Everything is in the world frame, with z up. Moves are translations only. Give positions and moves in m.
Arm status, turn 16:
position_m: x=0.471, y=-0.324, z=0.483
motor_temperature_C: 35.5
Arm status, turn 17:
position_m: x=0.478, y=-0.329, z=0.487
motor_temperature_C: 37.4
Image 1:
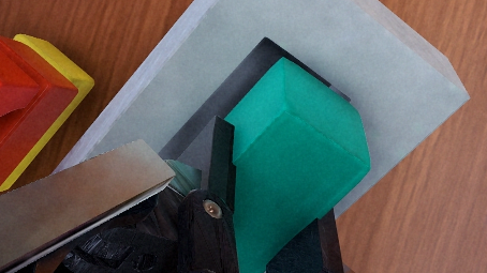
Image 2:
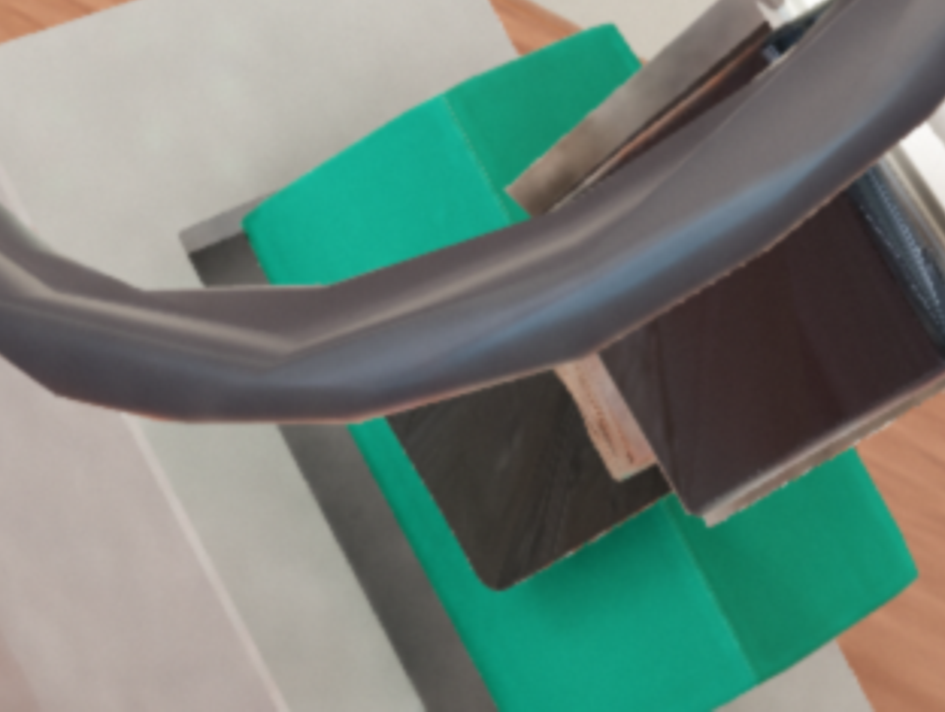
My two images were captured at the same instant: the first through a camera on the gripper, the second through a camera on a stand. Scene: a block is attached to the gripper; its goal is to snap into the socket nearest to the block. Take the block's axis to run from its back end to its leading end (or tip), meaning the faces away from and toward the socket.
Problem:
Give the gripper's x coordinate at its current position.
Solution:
0.478
